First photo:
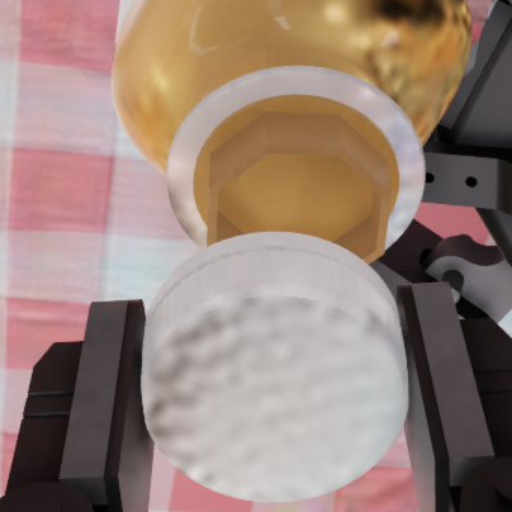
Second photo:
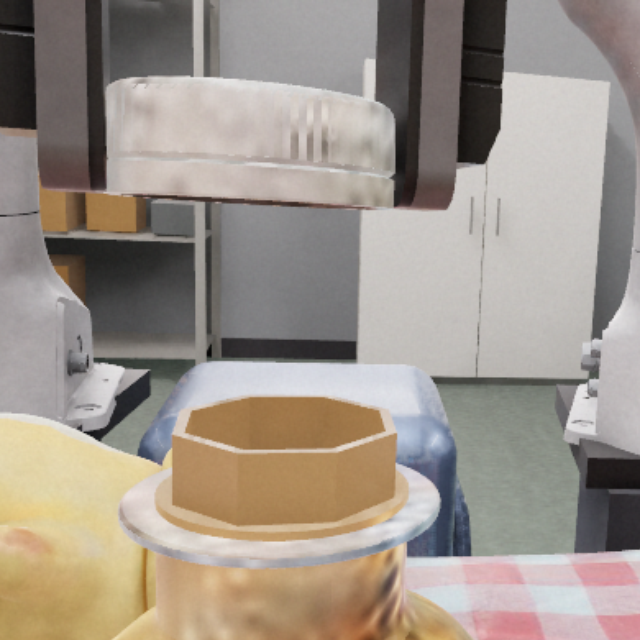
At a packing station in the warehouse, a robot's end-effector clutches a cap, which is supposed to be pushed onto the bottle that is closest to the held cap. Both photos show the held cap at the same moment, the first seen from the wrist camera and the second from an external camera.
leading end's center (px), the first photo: (273, 340)
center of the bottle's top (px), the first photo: (297, 221)
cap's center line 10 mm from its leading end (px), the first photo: (274, 386)
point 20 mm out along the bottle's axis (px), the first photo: (302, 305)
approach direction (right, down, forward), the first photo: [0.00, -0.53, 0.85]
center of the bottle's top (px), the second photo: (287, 420)
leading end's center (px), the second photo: (254, 202)
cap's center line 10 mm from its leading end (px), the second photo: (255, 124)
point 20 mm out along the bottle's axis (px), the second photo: (289, 275)
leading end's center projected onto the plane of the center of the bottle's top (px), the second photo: (253, 417)
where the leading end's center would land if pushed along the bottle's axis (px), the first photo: (270, 213)

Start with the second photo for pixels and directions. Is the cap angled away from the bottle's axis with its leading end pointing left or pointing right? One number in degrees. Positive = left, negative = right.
0

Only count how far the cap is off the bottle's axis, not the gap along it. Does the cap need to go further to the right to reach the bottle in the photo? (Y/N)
Y

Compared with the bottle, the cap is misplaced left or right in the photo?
Left

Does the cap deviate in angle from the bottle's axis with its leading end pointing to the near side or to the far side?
near side
